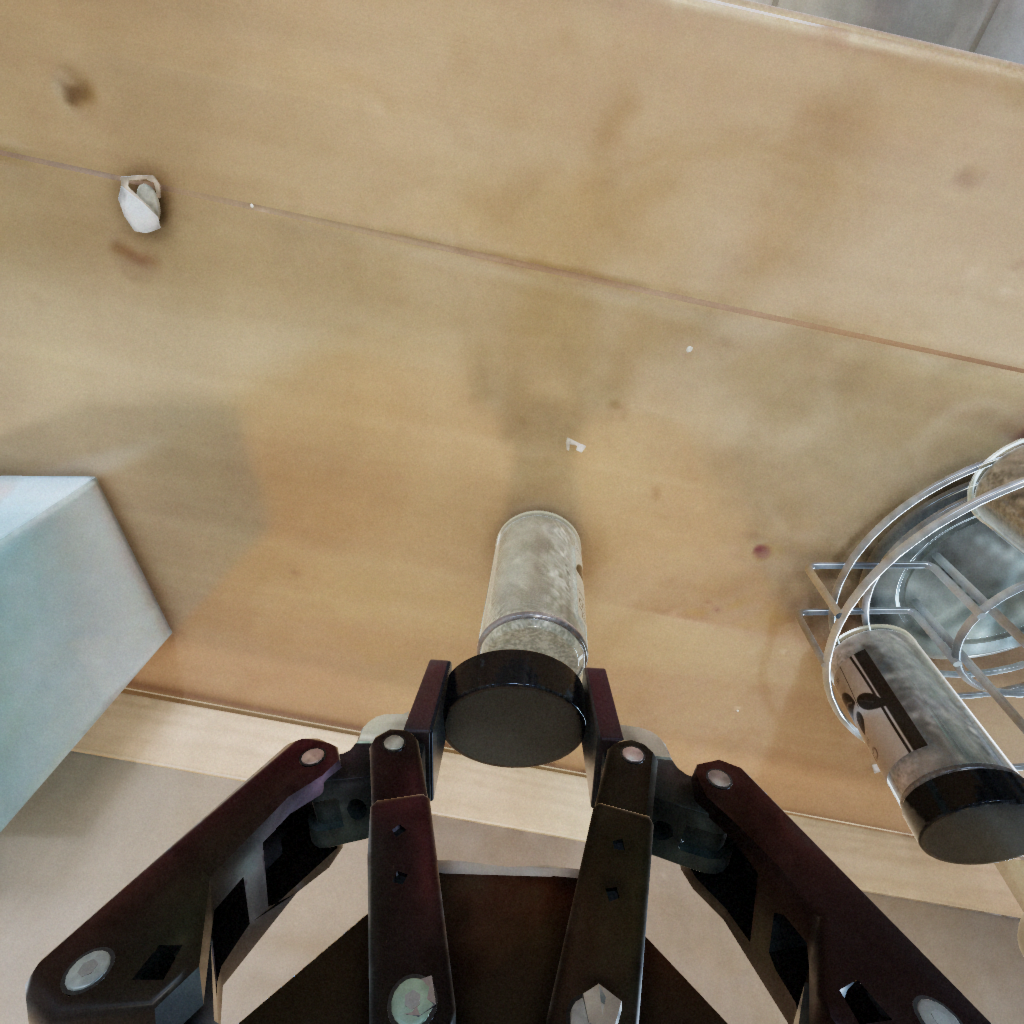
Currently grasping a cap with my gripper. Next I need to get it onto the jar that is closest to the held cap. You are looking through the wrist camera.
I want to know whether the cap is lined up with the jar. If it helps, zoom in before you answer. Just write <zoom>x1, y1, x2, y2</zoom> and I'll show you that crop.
<zoom>340, 500, 650, 810</zoom>
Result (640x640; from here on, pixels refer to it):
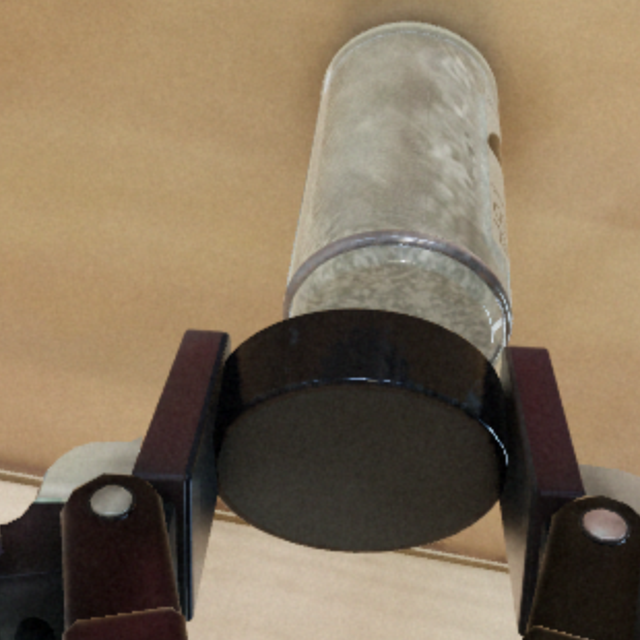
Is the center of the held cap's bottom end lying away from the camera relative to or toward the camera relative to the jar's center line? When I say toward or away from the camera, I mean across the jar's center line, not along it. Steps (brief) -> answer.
Leading end at [358, 401], jar at [393, 370]
Gap along the axis ≈ 20.4 mm
Pushed straight on, it lands at [367, 304]
Its miss has a component of 63.6 px toward the camera
Scale that way ≈ 4.05 px/mm
Offset = 63.6 / 4.05 = 15.7 mm
Final answer: Toward
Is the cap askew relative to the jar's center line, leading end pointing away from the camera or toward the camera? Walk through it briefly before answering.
Leading end at [358, 401]
10 mm back along its center line: [357, 460]
If it were straight, that would be at [353, 456]
The difference has a component of 3.6 px away from the camera
At about 4.4 px/mm, that's 3.6 / 4.4 = 0.8 mm
Its back end leans asin(0.8 / 10) = 5° that way, so its leading end points toward the camera
Final answer: Toward
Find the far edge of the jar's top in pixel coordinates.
[387, 444]
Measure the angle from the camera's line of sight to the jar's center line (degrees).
49°
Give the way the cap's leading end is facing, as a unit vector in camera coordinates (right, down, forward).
[0.03, -0.59, 0.81]
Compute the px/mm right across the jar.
5.6
